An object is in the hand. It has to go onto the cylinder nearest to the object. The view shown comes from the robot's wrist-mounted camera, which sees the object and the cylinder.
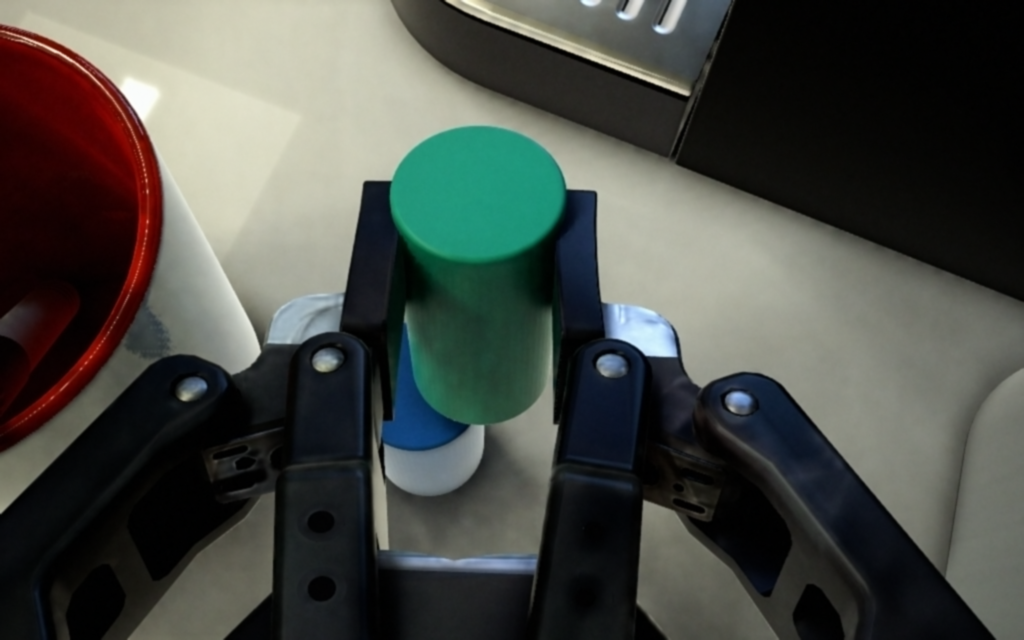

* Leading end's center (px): (481, 365)
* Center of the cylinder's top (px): (417, 383)
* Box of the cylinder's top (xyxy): [349, 319, 484, 450]
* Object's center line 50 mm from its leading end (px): (478, 222)
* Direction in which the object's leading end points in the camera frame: [-0.01, 0.53, 0.85]
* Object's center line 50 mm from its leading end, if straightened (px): (480, 280)
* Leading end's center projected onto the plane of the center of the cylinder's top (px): (481, 372)
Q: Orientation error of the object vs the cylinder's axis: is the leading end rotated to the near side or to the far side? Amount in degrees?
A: Near side, 13°
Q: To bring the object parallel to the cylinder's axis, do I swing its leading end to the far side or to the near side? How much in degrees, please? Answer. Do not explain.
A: Far side, 13°
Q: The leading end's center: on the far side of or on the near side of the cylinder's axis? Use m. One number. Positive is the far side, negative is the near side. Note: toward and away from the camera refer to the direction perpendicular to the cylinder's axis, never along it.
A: 0.0006
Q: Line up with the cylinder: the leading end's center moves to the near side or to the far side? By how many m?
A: Near side, 0.0006 m
